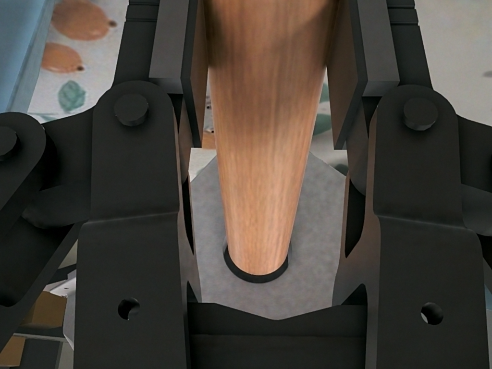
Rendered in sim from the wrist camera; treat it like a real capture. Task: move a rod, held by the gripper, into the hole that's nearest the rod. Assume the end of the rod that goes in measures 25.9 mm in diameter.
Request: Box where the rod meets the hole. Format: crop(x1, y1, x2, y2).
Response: crop(160, 100, 360, 300)
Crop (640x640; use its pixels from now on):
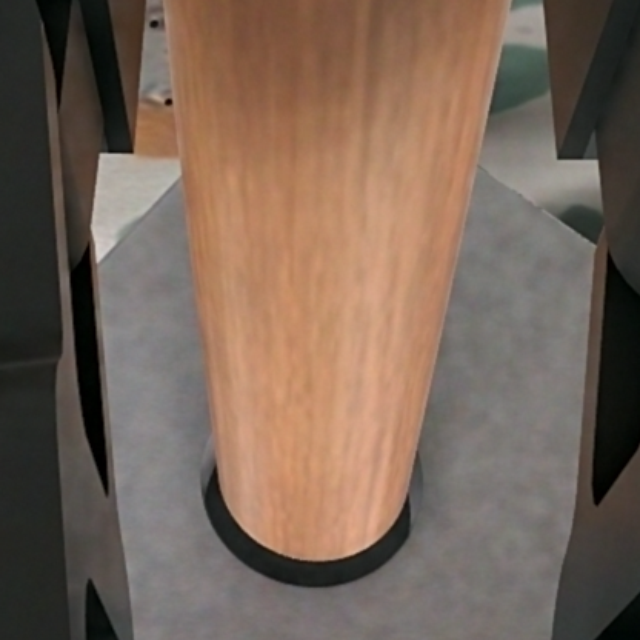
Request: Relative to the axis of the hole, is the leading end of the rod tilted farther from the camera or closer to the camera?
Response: Closer
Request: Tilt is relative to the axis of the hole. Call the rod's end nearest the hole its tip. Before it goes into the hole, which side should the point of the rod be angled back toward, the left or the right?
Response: It should be angled back toward the left.
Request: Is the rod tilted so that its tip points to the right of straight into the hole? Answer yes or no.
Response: yes
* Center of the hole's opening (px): (312, 478)
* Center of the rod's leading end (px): (313, 471)
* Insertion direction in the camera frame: [-0.02, 0.42, 0.91]
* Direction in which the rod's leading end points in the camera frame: [0.00, 0.53, 0.85]
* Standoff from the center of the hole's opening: 3.8 mm
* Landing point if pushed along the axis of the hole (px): (312, 479)
